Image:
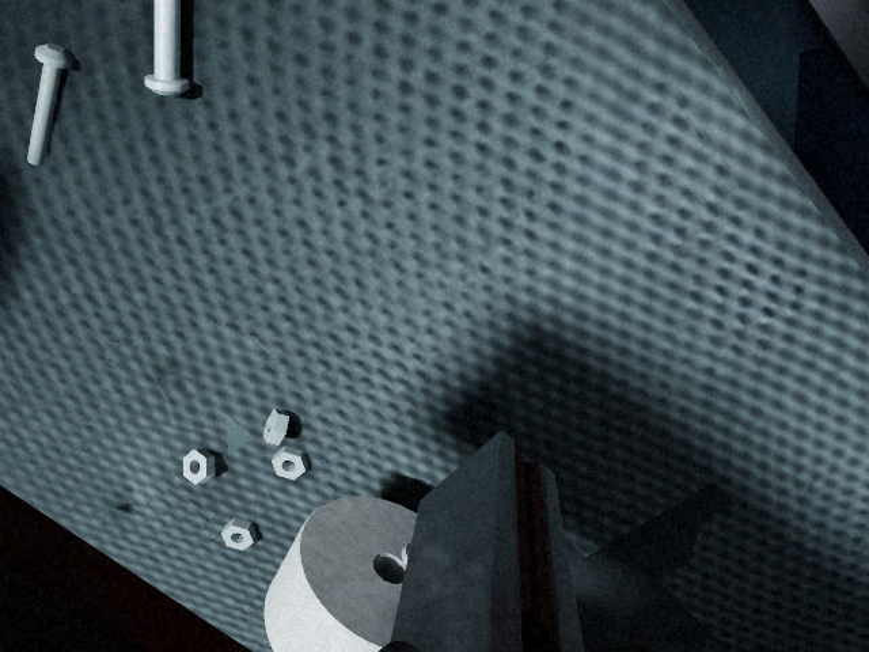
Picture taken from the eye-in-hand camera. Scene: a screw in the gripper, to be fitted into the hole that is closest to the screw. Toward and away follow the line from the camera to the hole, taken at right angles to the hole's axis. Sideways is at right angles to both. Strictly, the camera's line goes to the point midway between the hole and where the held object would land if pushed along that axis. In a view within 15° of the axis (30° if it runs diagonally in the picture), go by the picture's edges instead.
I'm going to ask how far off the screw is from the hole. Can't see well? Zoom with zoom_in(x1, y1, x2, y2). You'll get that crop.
zoom_in(320, 500, 460, 640)
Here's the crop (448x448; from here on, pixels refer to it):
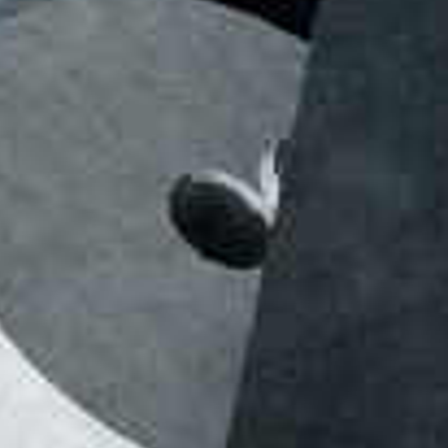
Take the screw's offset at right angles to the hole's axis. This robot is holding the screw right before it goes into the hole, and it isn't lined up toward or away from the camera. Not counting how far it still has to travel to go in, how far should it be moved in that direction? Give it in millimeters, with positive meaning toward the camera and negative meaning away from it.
+3.0 mm
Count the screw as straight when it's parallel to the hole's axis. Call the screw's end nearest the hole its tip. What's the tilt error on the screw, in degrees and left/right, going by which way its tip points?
16° left
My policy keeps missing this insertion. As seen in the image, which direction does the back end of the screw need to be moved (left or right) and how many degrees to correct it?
Left, 16 degrees
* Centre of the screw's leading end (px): (284, 202)
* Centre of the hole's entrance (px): (224, 219)
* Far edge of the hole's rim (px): (247, 183)
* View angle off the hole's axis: 48°
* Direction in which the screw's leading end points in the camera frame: [-0.67, 0.63, 0.39]
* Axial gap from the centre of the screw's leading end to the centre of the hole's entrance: 1.3 mm
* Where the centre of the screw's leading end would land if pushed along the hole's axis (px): (276, 216)
